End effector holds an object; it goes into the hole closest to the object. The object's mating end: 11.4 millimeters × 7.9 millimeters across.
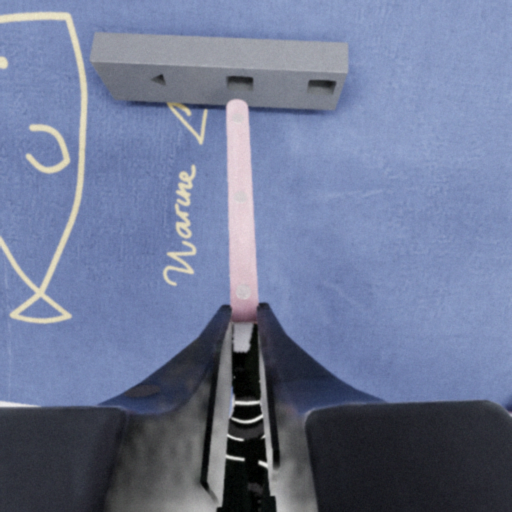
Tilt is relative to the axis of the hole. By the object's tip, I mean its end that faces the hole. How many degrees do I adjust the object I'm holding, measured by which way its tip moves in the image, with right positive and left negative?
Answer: 5.3°
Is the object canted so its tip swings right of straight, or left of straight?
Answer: Left
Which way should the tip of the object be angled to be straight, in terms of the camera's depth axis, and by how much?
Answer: Toward the camera, 8.5°
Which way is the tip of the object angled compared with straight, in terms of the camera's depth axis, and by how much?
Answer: Away from the camera, 8.5°
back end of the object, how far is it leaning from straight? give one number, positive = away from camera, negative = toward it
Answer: -8.5°
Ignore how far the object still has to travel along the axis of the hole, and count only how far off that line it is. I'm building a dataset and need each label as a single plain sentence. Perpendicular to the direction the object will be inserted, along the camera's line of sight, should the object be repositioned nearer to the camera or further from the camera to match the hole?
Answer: It should be repositioned further from the camera.
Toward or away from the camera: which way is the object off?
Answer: Toward the camera
